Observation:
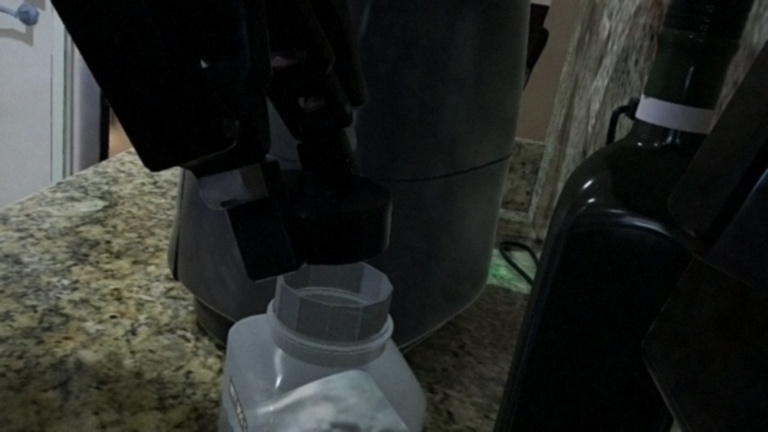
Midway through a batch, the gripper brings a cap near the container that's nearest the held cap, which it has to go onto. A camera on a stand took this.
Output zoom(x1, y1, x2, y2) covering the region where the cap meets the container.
zoom(120, 112, 440, 432)
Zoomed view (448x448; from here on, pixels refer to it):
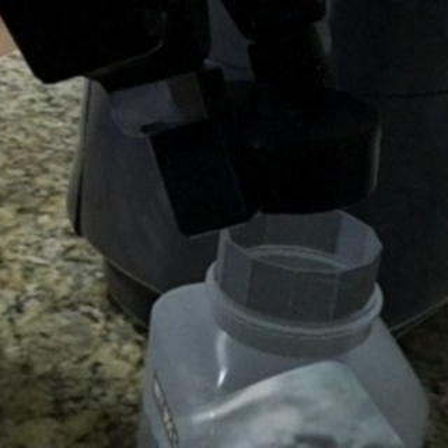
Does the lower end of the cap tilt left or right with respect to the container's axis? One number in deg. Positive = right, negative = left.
4
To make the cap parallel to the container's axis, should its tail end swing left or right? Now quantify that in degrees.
4 degrees right
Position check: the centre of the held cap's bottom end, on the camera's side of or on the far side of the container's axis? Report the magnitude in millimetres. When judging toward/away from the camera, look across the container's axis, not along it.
24.3 mm to the camera's side
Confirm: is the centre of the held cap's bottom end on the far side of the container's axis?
No
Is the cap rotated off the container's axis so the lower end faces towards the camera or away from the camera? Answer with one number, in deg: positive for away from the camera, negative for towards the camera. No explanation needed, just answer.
0
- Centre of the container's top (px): (302, 233)
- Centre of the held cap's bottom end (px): (274, 174)
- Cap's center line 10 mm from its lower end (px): (276, 139)
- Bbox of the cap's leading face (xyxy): [170, 141, 375, 215]
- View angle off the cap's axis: 69 degrees
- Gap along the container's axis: 27.5 mm
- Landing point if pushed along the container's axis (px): (260, 264)
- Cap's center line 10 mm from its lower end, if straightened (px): (279, 140)
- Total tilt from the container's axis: 4 degrees
